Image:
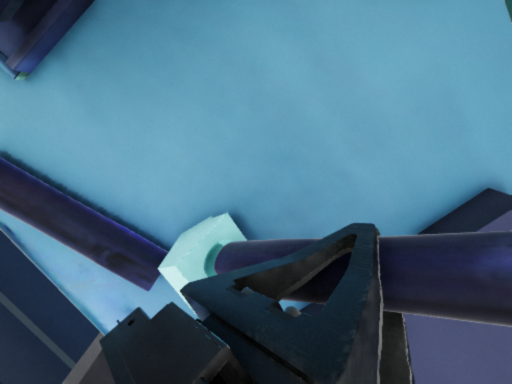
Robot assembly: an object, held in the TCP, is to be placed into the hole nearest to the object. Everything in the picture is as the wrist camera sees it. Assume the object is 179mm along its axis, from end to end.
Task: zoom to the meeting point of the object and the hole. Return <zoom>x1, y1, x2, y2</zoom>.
<zoom>150, 94, 440, 384</zoom>
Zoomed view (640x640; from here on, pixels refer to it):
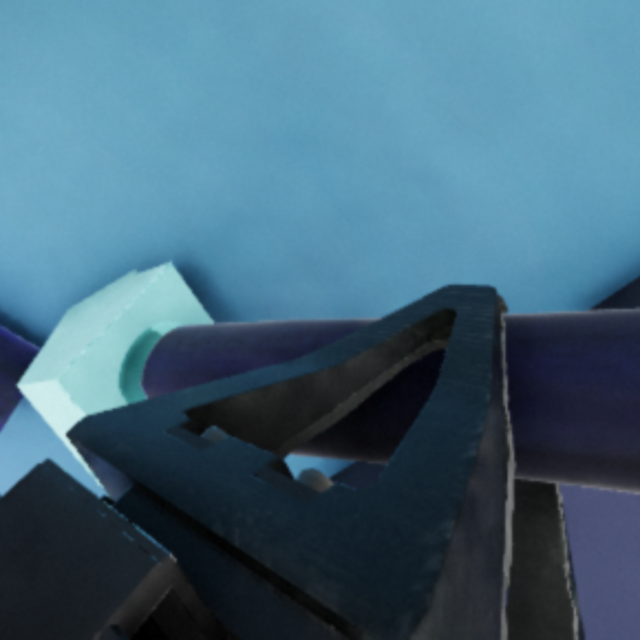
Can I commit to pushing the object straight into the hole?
No. Swing the object's tail end 6 degrees toward the top of the picture and 5 degrees toward the viewer, pivoting on its leading end. Then push it straight in.
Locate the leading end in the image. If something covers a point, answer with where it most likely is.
(181, 381)
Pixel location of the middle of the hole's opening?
(170, 382)
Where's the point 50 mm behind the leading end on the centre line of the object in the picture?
(317, 386)
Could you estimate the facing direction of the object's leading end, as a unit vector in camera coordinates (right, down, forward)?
[-0.75, 0.16, 0.64]
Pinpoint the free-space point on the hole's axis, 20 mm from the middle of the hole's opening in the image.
(211, 377)
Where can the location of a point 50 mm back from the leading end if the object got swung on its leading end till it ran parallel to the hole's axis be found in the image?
(304, 366)
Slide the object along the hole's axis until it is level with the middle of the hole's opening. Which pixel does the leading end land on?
(170, 382)
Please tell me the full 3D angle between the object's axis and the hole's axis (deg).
8 degrees
